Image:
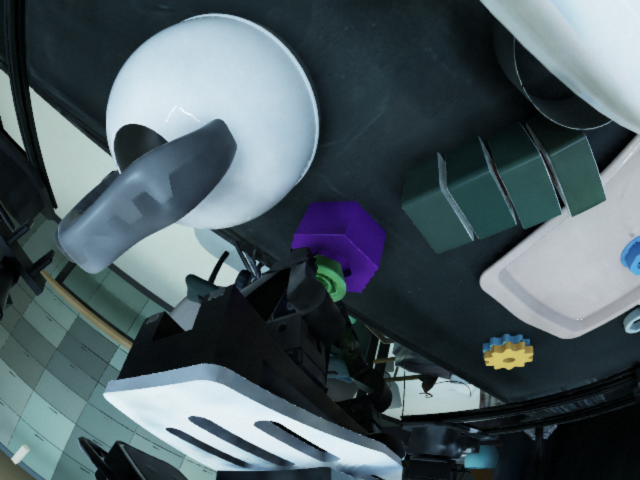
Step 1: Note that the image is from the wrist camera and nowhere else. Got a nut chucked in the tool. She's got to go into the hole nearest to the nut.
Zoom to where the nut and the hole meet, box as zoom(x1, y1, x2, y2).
zoom(280, 220, 380, 320)
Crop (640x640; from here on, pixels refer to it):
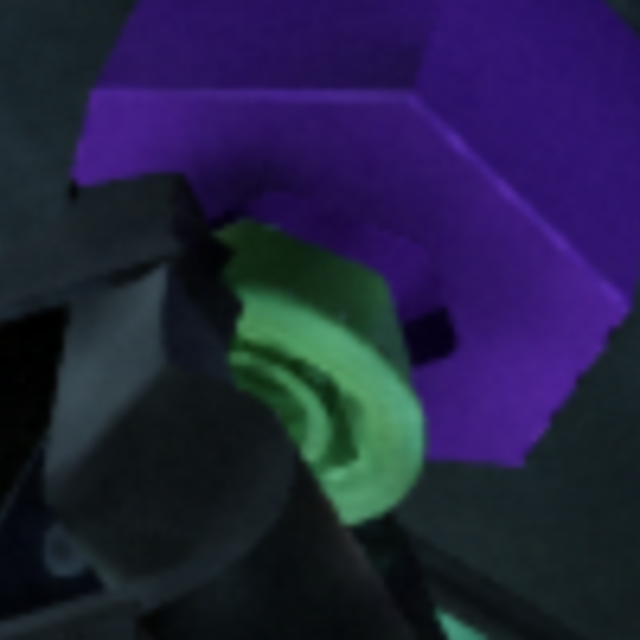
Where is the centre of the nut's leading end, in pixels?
(283, 319)
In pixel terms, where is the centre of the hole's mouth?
(319, 294)
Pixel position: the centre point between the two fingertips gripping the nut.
(217, 351)
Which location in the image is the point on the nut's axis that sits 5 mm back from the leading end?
(268, 355)
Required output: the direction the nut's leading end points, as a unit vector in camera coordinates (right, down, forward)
[0.30, -0.63, 0.71]
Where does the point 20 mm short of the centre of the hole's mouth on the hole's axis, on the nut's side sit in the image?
(259, 452)
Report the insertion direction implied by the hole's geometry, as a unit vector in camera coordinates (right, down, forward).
[0.30, -0.70, 0.65]
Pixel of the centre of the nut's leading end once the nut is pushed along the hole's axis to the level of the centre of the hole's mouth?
(302, 270)
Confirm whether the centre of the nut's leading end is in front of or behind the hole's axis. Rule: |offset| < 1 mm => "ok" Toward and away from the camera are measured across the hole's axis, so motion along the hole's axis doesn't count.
In front
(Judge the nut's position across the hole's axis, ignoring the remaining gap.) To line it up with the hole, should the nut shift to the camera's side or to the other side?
the other side
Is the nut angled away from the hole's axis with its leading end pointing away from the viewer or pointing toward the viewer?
Away
